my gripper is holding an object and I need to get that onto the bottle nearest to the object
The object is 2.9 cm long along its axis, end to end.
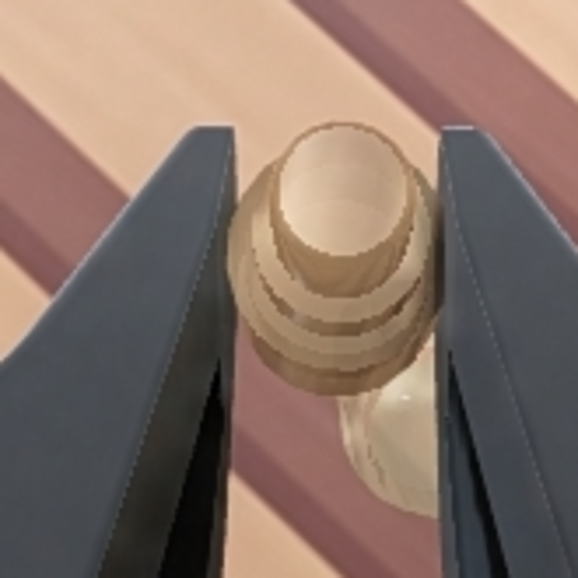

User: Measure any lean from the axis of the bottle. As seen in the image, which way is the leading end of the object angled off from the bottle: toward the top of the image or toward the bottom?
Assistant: bottom

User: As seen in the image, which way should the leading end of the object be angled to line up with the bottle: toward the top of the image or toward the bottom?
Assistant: top

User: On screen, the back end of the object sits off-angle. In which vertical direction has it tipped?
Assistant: Up

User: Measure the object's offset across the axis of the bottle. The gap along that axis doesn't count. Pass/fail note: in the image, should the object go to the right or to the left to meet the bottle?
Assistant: To the right

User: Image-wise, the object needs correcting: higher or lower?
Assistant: Lower

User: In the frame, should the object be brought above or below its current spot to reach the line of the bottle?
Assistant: Below
